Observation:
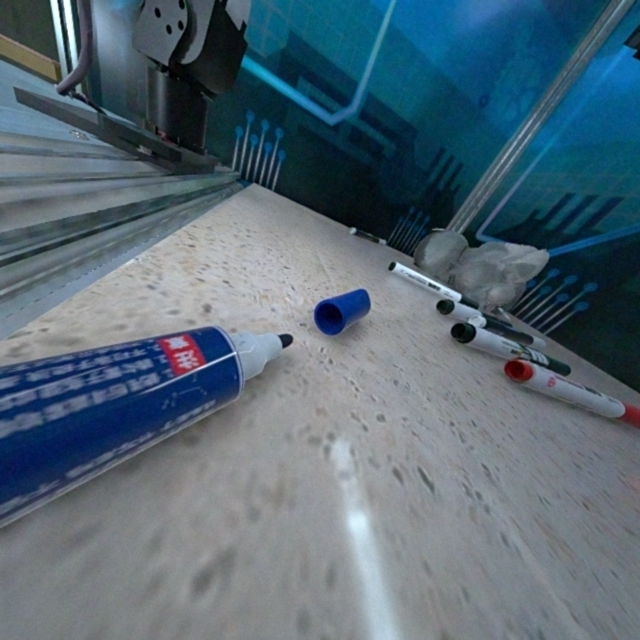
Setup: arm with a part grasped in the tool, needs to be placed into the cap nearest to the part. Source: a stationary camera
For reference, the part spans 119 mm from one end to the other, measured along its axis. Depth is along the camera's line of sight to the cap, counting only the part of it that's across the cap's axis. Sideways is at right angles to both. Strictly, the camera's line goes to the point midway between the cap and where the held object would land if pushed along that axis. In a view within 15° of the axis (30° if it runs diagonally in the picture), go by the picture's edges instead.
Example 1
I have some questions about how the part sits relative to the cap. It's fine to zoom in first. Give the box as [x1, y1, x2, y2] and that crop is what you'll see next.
[170, 260, 350, 440]
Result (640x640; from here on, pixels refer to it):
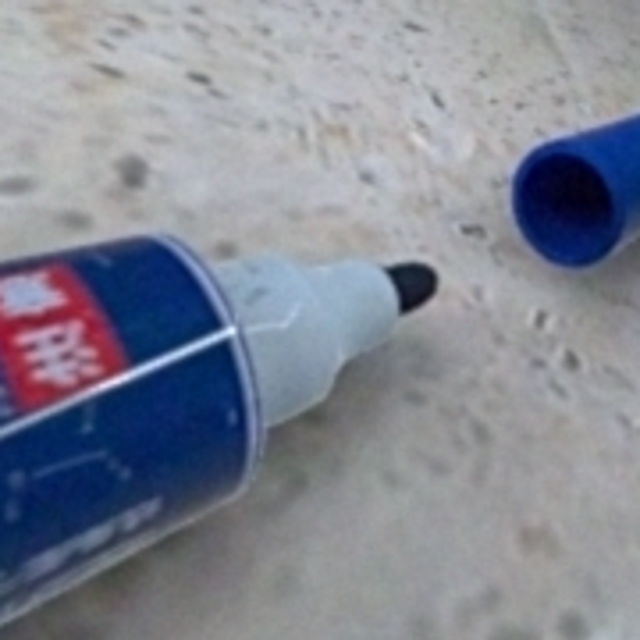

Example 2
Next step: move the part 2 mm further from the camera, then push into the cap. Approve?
Not yet. That move goes the wrong way. Swing the part's back end 4.6° toward the bottom of the picture and 3.0° nearer to the camera, pivoting on its leading end. Move the part 2 mm nearer to the camera. Then push it straight in.
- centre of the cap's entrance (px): (564, 205)
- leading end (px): (434, 277)
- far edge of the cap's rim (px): (525, 224)
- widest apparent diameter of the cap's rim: 106 px
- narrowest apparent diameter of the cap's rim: 89 px
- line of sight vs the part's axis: 47.5°
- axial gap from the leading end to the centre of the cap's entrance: 23 mm
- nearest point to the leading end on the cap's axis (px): (443, 262)
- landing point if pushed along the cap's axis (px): (555, 217)
